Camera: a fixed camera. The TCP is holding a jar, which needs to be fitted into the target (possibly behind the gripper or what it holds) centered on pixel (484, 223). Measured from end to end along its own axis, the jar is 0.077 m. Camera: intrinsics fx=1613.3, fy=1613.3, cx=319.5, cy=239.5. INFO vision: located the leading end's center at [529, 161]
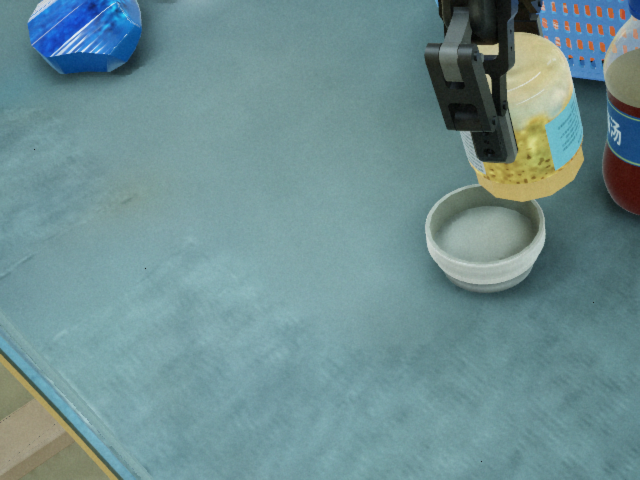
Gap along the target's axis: 32 mm
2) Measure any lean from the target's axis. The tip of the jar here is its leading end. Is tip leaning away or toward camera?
away
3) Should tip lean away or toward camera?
toward
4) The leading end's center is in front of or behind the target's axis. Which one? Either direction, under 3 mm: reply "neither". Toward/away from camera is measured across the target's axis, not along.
Behind
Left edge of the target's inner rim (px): [429, 227]
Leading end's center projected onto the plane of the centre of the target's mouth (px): [531, 202]
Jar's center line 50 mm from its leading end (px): [513, 98]
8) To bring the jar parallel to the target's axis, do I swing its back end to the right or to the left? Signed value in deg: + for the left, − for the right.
-8
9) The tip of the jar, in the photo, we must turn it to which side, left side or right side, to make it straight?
left
